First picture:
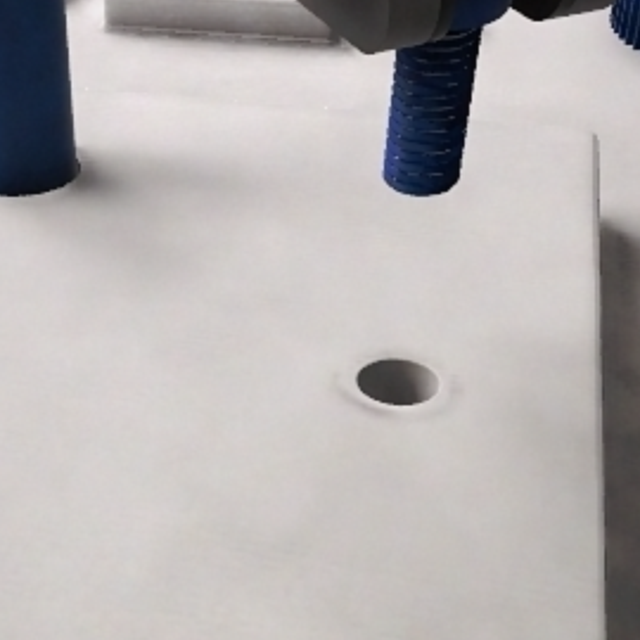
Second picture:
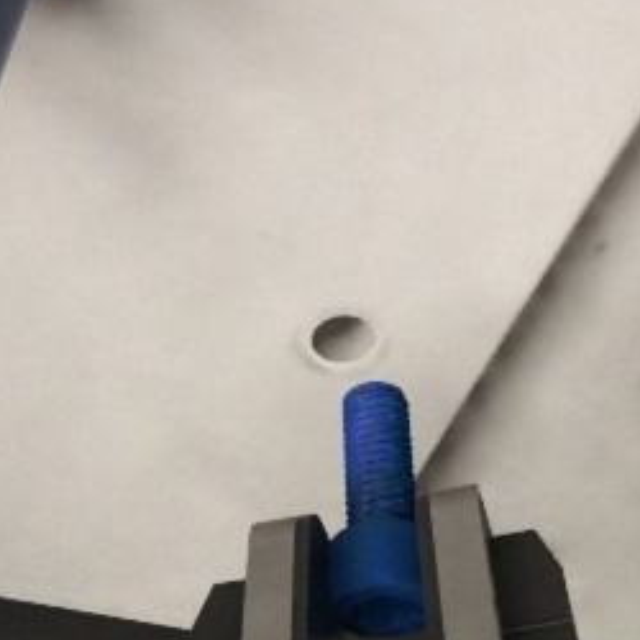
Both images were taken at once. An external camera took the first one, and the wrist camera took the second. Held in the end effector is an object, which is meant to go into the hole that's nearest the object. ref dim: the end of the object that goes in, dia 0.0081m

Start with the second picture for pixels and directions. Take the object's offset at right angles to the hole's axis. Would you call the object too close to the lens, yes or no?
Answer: Yes

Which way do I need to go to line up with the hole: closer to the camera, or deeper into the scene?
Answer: Deeper into the scene.

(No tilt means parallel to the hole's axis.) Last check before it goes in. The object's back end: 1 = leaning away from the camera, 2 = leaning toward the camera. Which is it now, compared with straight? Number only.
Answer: 1

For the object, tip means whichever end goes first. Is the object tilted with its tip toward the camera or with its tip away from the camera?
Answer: It's tilted 8° with its tip toward the camera.

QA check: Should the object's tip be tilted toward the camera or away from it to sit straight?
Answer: The tip should be tilted 8° away from the camera.

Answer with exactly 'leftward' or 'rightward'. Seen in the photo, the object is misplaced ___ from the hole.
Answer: rightward
